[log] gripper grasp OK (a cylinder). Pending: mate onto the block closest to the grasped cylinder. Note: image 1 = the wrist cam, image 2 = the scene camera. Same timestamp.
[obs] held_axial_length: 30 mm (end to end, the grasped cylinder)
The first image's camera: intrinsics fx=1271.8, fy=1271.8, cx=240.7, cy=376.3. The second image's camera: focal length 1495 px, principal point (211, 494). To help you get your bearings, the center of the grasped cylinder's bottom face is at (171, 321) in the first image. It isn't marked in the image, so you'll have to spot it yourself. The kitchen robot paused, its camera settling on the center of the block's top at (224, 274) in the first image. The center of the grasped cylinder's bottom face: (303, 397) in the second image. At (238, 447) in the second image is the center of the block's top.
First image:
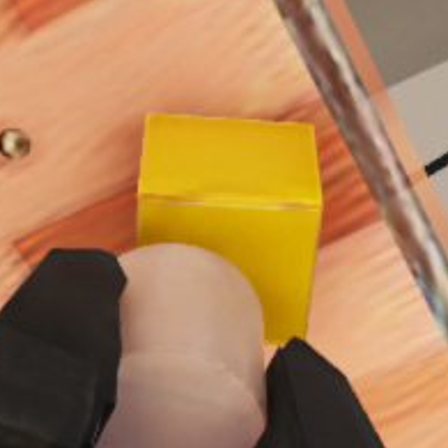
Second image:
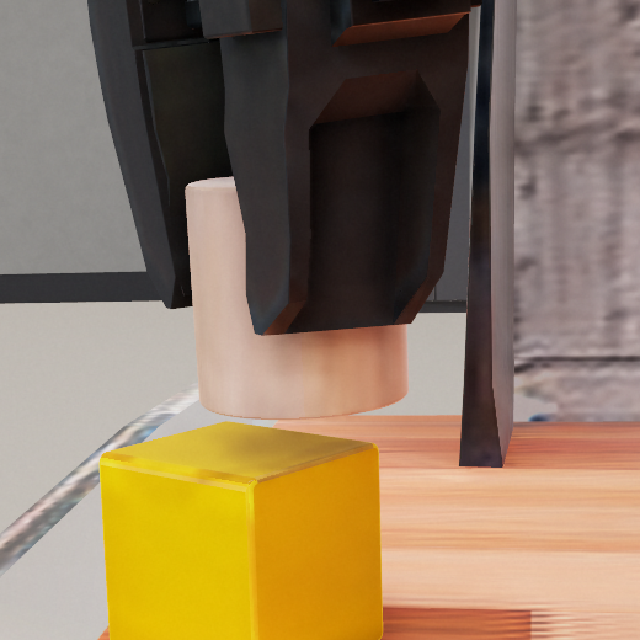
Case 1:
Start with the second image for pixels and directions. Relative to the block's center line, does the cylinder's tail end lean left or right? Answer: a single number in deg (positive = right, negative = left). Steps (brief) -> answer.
Leading end at (303, 397)
10 mm back along its center line: (300, 326)
If it were straight, that would be at (301, 325)
The difference has a component of 1.5 px left
At about 7.31 px/mm, that's 1.5 / 7.31 = 0.2 mm
Its tail end leans asin(0.2 / 10) = 1° that way, so its leading end points right
=> -1
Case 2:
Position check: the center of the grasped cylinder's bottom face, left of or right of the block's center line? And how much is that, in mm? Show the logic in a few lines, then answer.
Leading end at (303, 397), block at (238, 447)
Gap along the axis ≈ 7.0 mm
Pushed straight on, it lands at (305, 447)
Its miss has a component of 66.6 px right
Scale that way ≈ 7.12 px/mm
Offset = 66.6 / 7.12 = 9.4 mm
=> Right, 9.4 mm
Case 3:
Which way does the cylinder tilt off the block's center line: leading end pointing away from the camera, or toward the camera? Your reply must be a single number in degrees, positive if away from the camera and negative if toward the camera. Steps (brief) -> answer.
Leading end at (303, 397)
10 mm back along its center line: (300, 326)
If it were straight, that would be at (301, 325)
The difference has a component of 0.2 px toward the camera
At about 1.04 px/mm, that's 0.2 / 1.04 = 0.2 mm
Its tail end leans asin(0.2 / 10) = 1° that way, so its leading end points away from the camera
=> 1
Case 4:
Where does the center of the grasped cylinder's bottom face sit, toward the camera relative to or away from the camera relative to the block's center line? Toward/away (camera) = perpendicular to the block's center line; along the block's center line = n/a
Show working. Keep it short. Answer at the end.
The second image: leading end at (303, 397), block at (238, 447)
The first image: leading end at (171, 321), block at (224, 274)
Let g be the gap along the axis, d the offset away from the second image's camera, and s the offset to the right in the second image
s ≈ 9.4 mm
In the second image it looks 6.5 mm out along the axis: 0.98 g + 0.22 d = 6.5
In the first image it looks -8.3 mm across the axis (right is positive): 0.62 d - 0.78 s = -8.3
Solving: g = 7.0 mm, d = -1.6 mm
=> Toward
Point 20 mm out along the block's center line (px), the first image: (223, 345)
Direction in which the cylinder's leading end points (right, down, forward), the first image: [-0.01, -0.57, 0.82]
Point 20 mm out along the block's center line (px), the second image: (232, 305)
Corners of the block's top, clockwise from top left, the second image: (95, 452), (228, 418), (381, 441), (249, 480)
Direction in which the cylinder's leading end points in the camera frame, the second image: [0.06, 0.96, 0.27]
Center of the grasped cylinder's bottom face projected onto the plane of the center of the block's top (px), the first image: (173, 298)
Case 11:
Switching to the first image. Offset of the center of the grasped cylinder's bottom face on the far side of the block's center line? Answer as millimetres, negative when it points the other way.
4.9
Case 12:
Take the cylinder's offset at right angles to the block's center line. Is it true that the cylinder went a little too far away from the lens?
Yes
